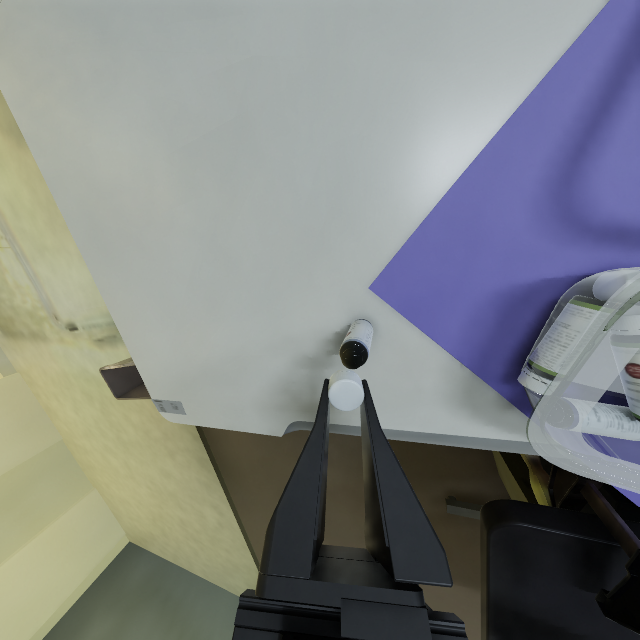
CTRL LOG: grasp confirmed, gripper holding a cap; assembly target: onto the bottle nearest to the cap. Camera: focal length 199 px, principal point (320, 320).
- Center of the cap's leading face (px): (345, 383)
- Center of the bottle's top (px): (351, 360)
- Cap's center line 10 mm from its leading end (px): (345, 392)
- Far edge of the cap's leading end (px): (341, 397)
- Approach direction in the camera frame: [0.31, -0.31, 0.90]
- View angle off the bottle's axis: 31°
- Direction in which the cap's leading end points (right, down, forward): [0.08, -0.23, 0.97]
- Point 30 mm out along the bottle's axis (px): (343, 383)
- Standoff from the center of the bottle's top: 26.7 mm
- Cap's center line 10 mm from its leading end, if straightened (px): (341, 393)

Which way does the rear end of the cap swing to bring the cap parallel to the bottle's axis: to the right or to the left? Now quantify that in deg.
Left, 12°

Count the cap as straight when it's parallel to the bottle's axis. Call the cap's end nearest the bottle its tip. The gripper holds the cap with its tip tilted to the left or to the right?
The tip is tilted to the left.

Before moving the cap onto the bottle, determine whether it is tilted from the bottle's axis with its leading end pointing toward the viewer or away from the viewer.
Away

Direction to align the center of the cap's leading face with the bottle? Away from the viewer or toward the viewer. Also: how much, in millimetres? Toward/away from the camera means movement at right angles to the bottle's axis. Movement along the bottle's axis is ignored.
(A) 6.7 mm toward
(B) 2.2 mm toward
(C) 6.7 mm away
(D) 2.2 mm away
B
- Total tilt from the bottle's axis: 15°
